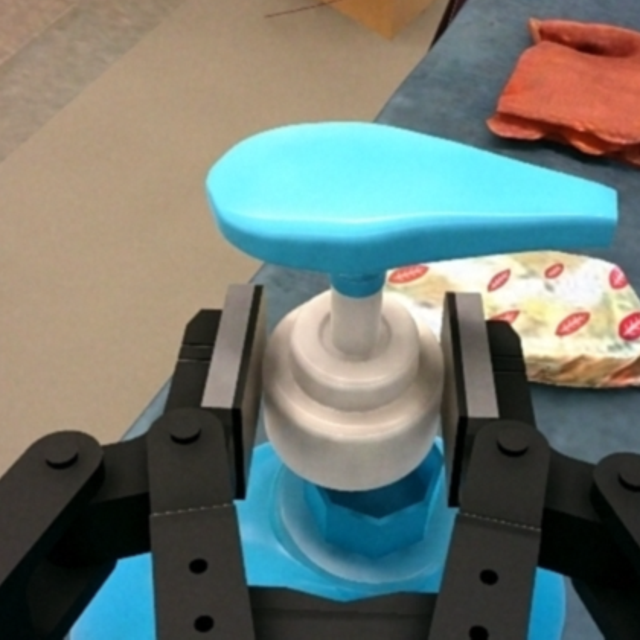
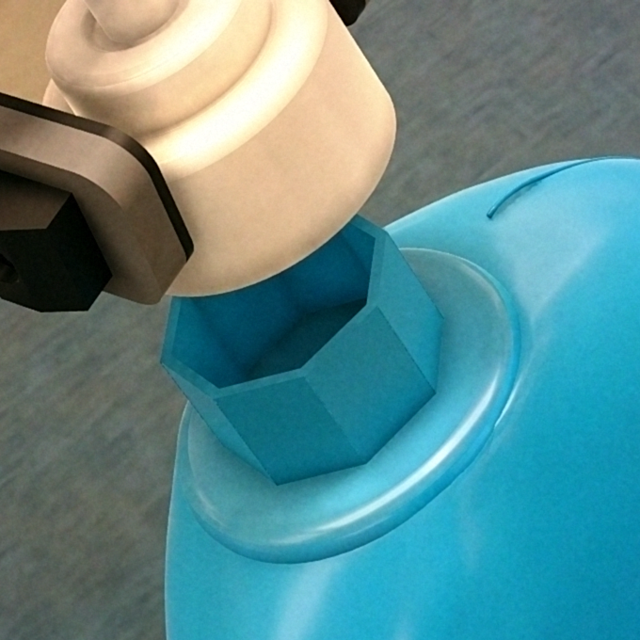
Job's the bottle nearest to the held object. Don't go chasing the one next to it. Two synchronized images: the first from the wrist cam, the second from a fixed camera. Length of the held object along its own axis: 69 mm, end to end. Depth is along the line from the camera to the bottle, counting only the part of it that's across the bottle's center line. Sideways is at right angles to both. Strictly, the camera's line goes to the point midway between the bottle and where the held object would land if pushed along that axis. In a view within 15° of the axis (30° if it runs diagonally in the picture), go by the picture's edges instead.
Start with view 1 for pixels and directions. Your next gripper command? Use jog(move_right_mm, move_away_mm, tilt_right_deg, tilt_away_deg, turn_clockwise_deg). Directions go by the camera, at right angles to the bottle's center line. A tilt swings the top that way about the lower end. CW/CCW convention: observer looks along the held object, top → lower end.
jog(5.6, -1.9, 1, 0, 0)
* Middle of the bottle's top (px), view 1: (374, 461)
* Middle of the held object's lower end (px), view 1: (351, 413)
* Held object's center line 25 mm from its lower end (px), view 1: (354, 339)
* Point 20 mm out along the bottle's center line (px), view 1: (379, 409)
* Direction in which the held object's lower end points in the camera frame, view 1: [-0.03, 0.65, 0.76]
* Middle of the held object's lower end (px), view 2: (252, 176)
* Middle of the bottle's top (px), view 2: (272, 296)
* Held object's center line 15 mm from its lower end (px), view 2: (190, 83)
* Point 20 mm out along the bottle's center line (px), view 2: (191, 180)
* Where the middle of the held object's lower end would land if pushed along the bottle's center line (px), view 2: (310, 262)
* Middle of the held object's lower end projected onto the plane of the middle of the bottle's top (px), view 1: (349, 451)
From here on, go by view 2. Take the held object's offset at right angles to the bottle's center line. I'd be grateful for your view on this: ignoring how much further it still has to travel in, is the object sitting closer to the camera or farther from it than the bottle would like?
farther
